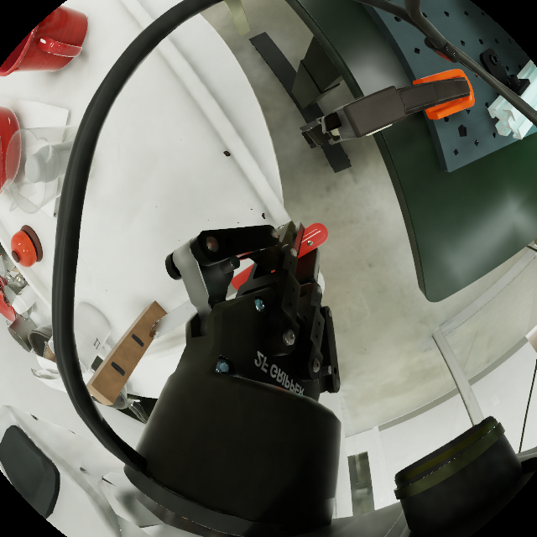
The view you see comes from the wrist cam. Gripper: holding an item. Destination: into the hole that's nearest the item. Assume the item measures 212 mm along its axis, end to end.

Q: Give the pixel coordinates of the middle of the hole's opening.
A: (138, 340)

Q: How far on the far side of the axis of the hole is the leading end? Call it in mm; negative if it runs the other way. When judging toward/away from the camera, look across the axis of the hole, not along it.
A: 2

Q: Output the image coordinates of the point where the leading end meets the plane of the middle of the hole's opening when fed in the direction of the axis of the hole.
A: (140, 342)

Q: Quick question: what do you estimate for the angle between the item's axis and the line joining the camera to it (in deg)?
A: 40°

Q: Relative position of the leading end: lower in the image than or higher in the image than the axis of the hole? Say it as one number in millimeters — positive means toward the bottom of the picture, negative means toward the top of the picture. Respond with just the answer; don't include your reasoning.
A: 3

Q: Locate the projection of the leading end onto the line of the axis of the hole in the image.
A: (147, 334)

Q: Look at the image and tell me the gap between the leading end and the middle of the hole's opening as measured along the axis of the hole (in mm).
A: 23 mm

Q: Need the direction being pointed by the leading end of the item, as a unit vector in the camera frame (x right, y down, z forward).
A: [-0.82, 0.51, 0.27]

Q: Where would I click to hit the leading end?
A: (150, 336)

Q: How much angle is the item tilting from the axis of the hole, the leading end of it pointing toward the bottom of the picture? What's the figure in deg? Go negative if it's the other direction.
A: 2

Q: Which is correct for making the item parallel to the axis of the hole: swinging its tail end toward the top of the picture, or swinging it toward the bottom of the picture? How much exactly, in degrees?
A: Down, 2°

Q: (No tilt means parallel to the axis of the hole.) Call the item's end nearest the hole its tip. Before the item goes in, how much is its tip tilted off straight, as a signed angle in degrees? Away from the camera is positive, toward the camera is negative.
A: -4°

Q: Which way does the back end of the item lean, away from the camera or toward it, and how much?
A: Away from the camera, 4 degrees.
